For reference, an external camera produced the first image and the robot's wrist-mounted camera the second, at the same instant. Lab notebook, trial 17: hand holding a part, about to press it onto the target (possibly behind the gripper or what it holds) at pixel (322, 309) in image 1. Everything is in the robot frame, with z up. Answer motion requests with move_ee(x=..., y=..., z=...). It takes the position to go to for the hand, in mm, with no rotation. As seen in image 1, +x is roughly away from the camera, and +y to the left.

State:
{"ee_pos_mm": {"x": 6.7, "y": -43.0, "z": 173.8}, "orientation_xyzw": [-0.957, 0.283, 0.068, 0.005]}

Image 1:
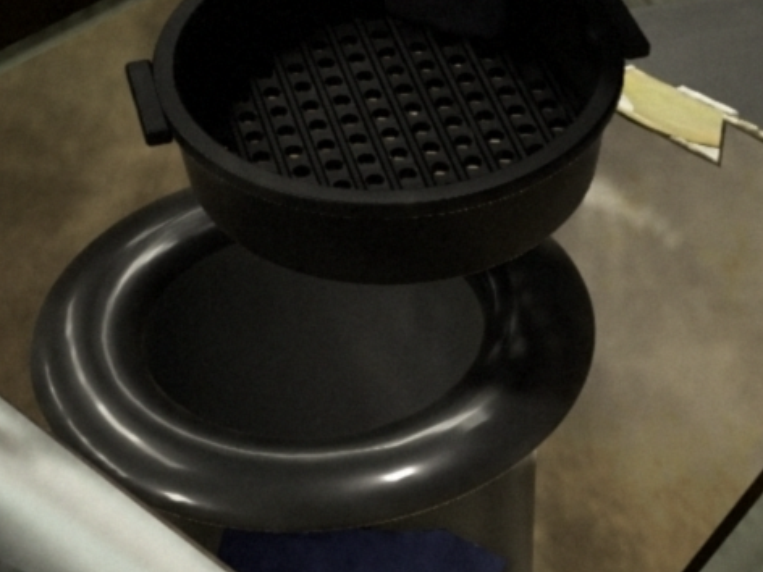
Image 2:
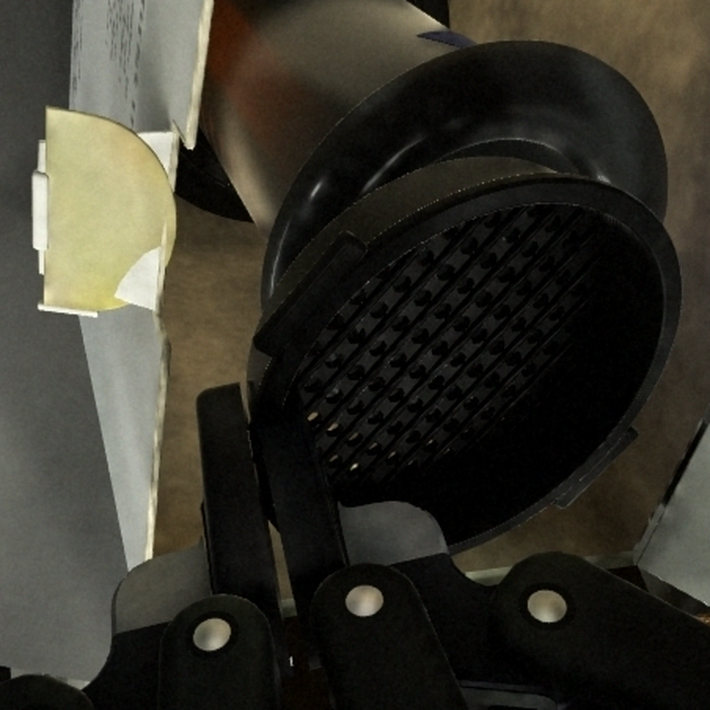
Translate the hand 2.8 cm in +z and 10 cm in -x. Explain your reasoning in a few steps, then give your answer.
Now at {"x": 6.7, "y": -43.0, "z": 173.8}
Move by {"x": -100.0, "y": 0.0, "z": 28.0}
x: 6.7 - 100.0 = -93.3
y: -43.0 + 0.0 = -43.0
z: 173.8 + 28.0 = 201.8
Answer: move_ee(x=-93.3, y=-43.0, z=201.8)
